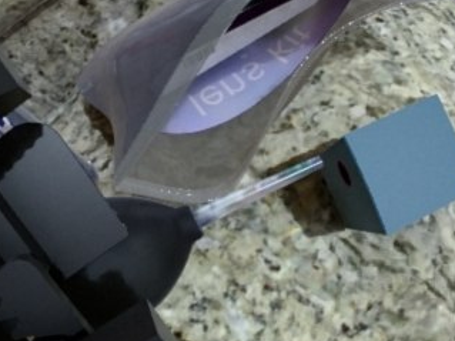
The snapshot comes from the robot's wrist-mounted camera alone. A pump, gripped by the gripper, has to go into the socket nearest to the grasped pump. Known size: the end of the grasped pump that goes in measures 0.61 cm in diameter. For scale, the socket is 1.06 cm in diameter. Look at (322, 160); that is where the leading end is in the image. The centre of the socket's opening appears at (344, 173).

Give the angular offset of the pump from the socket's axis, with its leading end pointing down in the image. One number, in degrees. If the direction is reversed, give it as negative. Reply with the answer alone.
-0.4

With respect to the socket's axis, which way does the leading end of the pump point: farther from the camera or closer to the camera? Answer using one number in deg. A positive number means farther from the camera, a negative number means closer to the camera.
1.1

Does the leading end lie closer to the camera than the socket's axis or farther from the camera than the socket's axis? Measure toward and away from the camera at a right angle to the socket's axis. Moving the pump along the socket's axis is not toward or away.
Closer

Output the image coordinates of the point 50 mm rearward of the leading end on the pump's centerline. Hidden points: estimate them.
(208, 214)

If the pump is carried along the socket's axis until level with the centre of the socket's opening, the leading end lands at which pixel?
(337, 153)

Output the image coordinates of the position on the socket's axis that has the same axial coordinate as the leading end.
(329, 180)
